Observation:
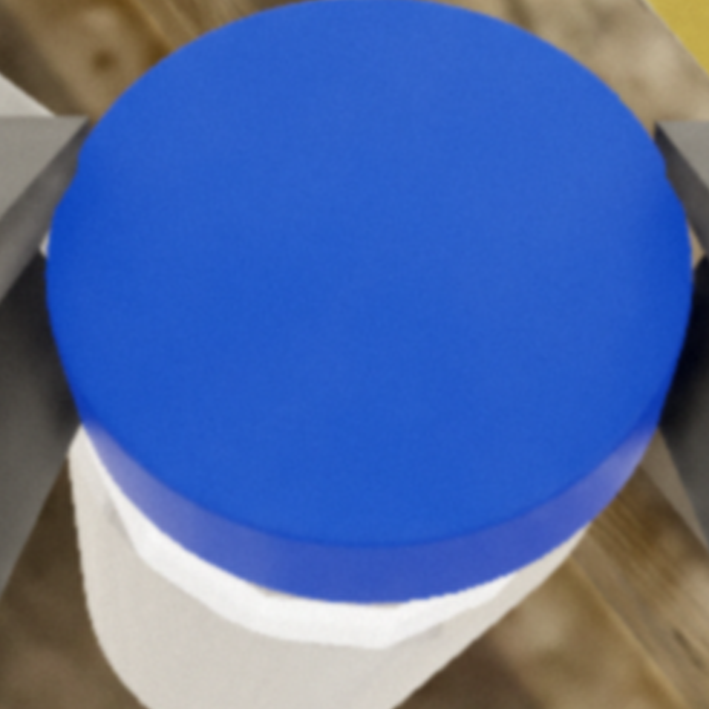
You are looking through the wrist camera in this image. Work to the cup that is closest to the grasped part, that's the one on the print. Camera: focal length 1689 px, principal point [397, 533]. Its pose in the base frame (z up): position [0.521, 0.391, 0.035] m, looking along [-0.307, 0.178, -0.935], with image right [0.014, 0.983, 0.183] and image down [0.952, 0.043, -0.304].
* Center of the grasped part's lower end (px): [370, 322]
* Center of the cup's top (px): [345, 383]
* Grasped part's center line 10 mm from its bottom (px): [370, 248]
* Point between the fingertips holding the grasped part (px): [372, 245]
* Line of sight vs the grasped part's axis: 30.9°
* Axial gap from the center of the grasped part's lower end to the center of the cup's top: 5.8 mm
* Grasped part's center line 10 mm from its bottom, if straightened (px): [394, 262]
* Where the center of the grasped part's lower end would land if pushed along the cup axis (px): [358, 353]
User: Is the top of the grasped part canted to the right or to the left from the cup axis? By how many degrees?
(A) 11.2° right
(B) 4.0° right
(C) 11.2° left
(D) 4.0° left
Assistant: C
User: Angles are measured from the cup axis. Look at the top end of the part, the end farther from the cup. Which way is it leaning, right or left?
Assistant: Left
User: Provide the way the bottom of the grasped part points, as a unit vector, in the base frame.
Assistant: [0.10, 0.17, -0.98]
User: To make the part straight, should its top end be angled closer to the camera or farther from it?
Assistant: It should be angled closer to the camera.
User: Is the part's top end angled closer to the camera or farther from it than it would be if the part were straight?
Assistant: It's angled farther from the camera.
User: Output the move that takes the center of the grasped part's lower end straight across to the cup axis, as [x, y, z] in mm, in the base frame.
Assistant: [2.6, -1.1, 0.0]
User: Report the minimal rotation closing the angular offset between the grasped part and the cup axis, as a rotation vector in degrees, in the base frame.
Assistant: [-10, 6, 0]
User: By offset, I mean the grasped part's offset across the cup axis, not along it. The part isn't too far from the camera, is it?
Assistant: Yes, it is.
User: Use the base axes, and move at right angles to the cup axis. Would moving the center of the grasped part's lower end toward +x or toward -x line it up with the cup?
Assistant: +x
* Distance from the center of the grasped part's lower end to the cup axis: 2.8 mm
